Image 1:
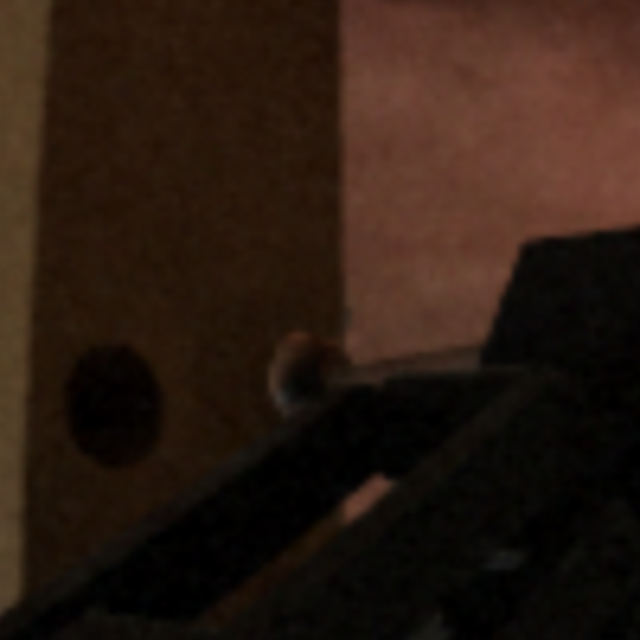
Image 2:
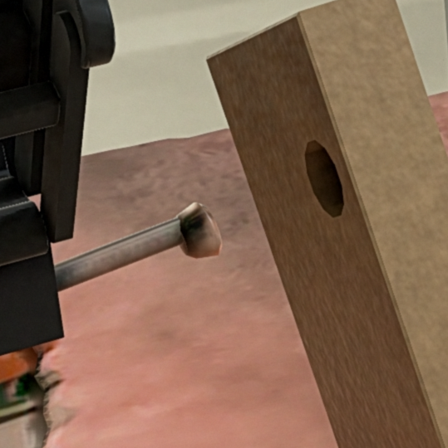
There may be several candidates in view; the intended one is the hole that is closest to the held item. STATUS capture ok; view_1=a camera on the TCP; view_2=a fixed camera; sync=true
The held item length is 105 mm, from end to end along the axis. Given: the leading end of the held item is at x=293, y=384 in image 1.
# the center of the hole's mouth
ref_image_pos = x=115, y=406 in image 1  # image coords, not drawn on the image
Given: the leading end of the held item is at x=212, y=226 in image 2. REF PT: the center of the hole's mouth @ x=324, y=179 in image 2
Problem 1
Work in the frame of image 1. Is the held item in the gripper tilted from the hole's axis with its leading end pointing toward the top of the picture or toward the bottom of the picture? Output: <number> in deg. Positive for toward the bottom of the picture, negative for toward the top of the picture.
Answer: 1

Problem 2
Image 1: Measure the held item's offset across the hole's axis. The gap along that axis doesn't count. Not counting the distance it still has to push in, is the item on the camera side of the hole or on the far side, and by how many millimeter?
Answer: On the far side, 8 mm.

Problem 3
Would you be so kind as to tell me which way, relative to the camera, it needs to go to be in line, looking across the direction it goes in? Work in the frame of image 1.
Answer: Toward the camera

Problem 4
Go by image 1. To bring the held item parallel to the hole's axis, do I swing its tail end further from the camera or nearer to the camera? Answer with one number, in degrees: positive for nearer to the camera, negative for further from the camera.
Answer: 5

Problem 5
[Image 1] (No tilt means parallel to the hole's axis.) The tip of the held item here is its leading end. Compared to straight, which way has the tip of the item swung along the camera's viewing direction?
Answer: Toward the camera
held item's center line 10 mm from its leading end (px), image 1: x=376, y=370
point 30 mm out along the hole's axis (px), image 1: x=335, y=378
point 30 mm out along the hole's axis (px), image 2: x=153, y=238
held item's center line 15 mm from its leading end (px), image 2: x=126, y=260
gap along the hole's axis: 18 mm
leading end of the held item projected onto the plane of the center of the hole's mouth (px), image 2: x=310, y=192
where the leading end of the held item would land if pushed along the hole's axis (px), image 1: x=170, y=399

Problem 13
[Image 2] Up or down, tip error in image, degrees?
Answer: Up 2°

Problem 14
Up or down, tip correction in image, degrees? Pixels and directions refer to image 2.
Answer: Down 2°
